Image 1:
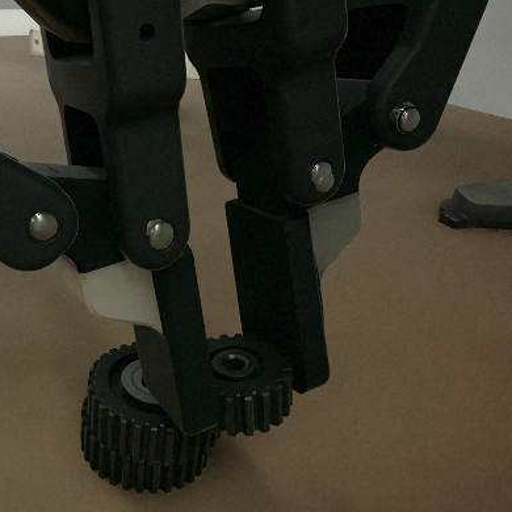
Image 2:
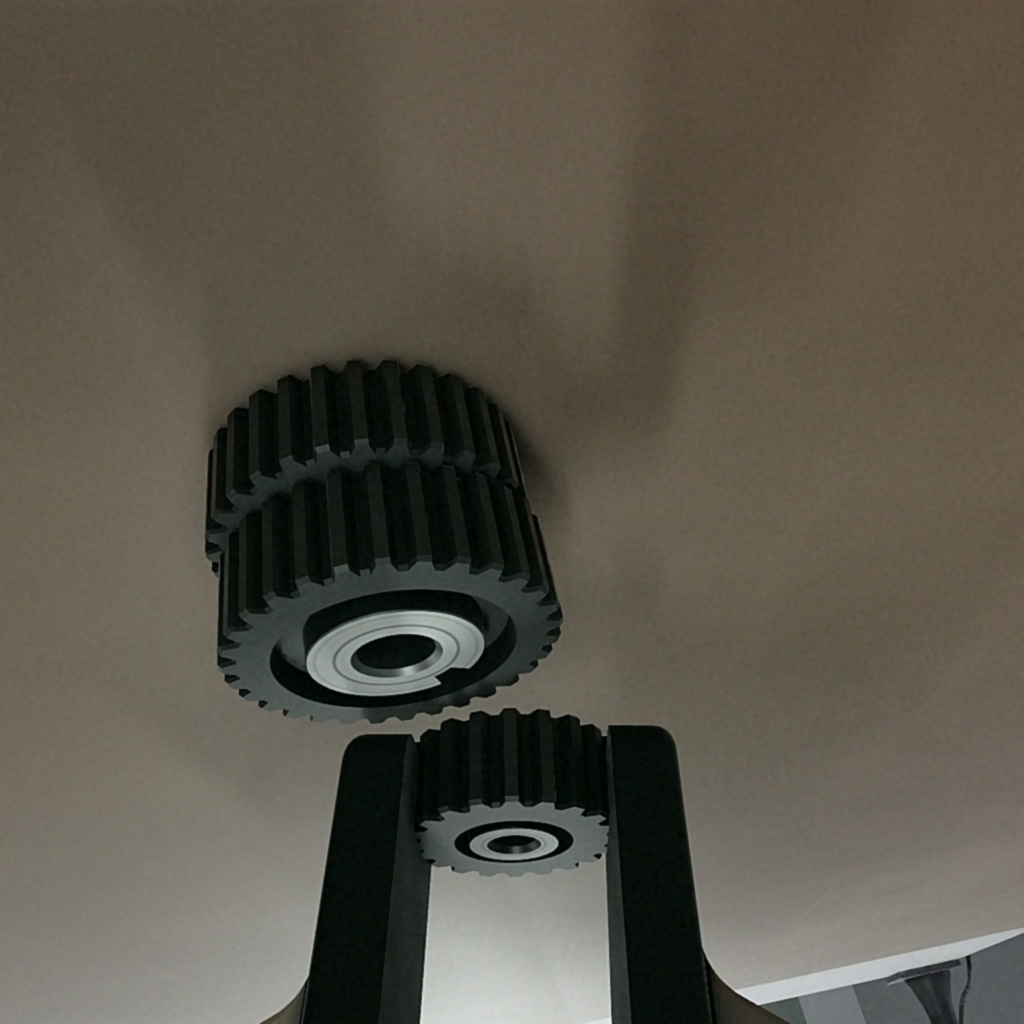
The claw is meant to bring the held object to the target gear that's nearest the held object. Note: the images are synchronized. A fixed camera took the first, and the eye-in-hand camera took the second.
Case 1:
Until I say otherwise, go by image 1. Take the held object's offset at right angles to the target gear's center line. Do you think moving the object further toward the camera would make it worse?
Yes
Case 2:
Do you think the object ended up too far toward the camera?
Yes
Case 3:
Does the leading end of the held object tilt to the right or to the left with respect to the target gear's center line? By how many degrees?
right, 10 degrees
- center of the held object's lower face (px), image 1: (236,400)
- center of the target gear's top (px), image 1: (157,379)
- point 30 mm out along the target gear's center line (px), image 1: (167,265)
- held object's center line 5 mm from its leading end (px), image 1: (235,381)
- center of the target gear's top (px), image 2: (396,656)
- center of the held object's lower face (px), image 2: (511,754)
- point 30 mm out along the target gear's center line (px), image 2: (436,1015)
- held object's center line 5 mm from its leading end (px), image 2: (512,799)
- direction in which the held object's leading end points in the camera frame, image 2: [-0.03, -0.76, 0.65]
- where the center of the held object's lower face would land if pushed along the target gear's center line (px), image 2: (503,710)
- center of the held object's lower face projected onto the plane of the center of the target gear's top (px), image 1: (233,419)
